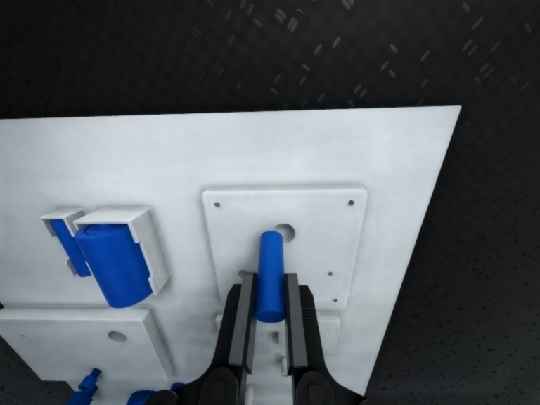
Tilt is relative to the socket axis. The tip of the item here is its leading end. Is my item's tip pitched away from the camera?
No.

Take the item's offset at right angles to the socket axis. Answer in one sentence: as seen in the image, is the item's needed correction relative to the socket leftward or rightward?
Its needed correction is rightward.

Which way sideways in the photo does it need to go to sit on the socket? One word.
right

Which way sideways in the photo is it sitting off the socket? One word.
left
